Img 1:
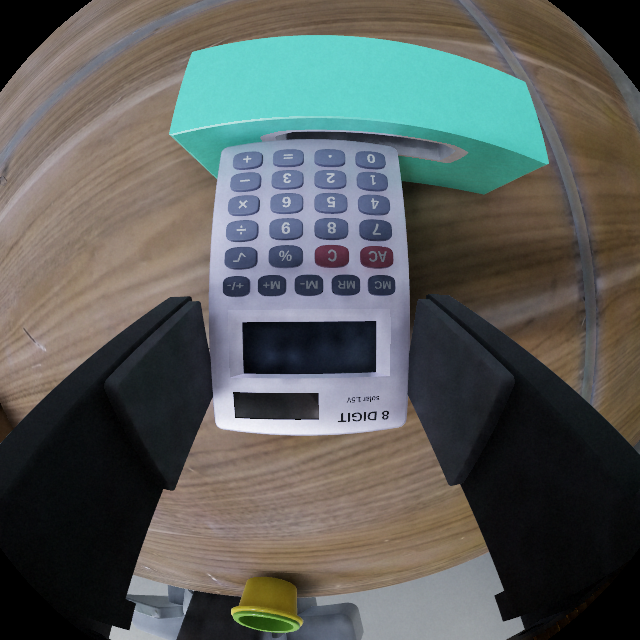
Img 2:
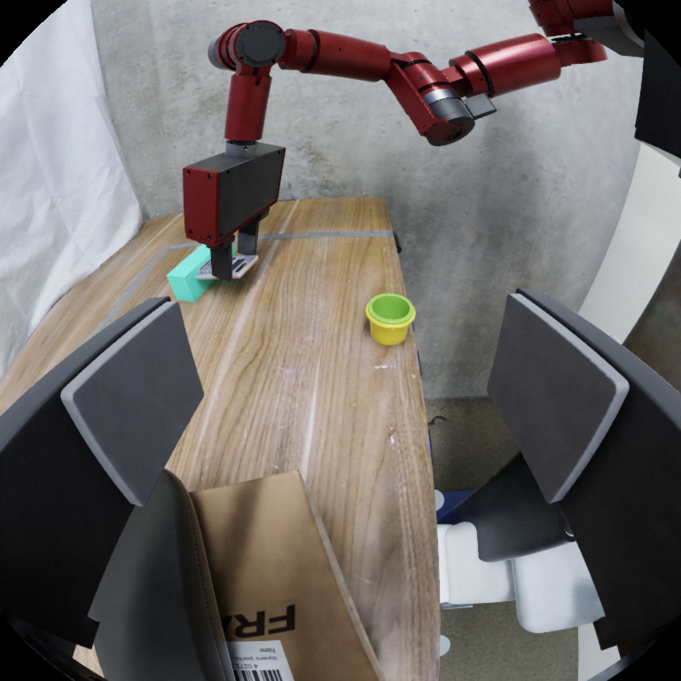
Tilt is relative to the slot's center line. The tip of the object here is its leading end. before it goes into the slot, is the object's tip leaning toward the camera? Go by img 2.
no
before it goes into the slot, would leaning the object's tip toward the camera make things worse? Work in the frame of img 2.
no
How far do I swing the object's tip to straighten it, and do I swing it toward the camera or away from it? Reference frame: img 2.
4°, toward the camera
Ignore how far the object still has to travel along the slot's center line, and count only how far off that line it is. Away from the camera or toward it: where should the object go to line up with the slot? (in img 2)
Away from it
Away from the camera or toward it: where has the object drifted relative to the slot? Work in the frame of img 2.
Toward it
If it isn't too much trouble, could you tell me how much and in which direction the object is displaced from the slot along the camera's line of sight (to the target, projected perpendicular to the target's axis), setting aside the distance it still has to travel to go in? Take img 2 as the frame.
15.8 mm toward the camera
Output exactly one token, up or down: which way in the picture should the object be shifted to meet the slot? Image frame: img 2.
up
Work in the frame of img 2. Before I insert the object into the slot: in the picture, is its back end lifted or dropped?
Lifted
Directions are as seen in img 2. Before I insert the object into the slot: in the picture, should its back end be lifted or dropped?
Dropped
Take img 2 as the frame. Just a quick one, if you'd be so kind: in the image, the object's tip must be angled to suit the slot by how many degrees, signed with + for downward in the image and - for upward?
-7°
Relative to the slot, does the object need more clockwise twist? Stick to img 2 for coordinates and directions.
No.
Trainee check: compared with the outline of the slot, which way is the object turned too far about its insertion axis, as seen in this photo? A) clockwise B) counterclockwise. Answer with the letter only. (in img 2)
A
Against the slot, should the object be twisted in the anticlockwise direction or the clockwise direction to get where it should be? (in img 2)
anticlockwise
